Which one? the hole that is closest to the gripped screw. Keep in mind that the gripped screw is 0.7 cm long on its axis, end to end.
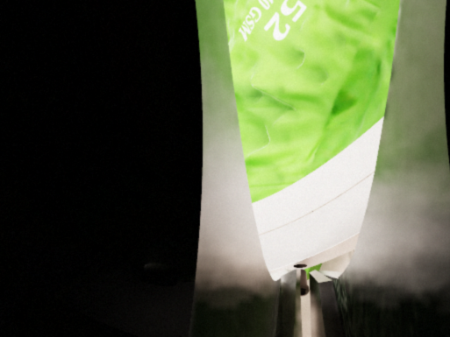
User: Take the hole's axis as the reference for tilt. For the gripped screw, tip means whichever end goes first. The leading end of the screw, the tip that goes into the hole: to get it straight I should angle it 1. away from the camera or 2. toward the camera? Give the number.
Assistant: 2
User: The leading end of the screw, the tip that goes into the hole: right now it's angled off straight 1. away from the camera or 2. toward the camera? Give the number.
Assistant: 1
